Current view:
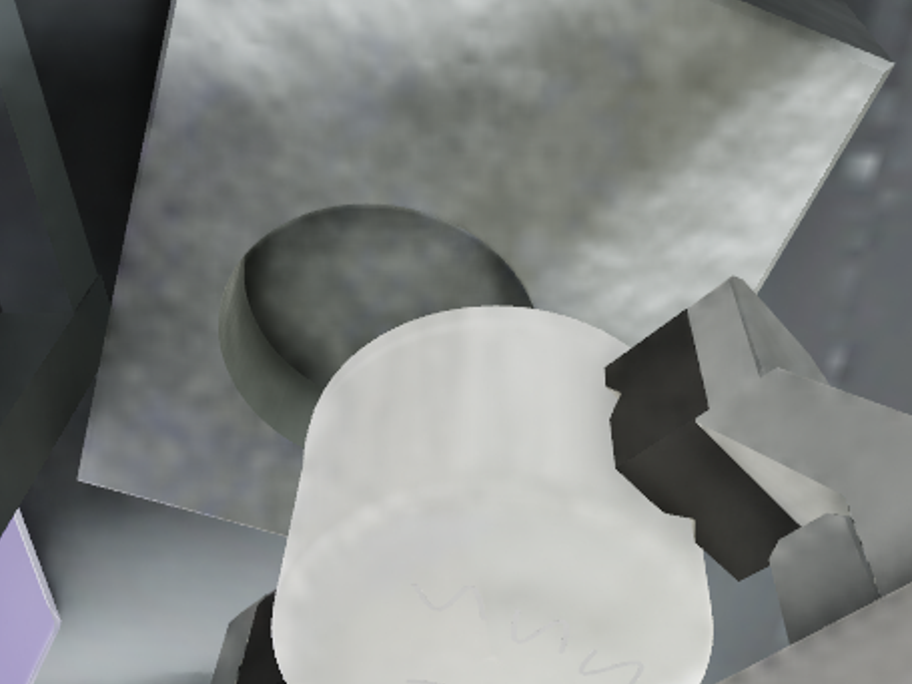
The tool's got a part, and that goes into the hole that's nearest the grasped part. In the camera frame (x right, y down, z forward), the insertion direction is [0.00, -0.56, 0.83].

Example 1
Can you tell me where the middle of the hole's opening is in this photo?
(380, 347)

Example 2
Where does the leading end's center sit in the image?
(498, 463)

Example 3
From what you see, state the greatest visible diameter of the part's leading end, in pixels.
381 px

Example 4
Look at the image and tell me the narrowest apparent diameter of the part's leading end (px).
289 px

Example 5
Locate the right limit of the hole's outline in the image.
(539, 368)

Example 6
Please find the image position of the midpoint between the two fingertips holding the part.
(510, 488)

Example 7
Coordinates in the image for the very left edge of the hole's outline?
(218, 326)

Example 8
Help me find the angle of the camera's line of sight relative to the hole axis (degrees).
35.6°

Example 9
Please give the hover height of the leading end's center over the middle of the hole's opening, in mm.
35.0 mm

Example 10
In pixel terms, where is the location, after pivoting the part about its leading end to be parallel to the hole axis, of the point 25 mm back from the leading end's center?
(490, 653)

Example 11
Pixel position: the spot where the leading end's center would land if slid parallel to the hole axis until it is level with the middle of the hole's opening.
(506, 291)

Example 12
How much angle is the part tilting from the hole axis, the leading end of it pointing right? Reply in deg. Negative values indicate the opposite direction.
-0.4

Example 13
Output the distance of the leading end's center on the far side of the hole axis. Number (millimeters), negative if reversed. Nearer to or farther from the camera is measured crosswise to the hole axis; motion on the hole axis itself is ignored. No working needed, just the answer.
-11.9

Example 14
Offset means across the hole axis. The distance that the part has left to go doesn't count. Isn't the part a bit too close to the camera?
Yes

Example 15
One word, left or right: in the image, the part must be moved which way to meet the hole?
left

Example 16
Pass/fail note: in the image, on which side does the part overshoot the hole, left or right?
Right
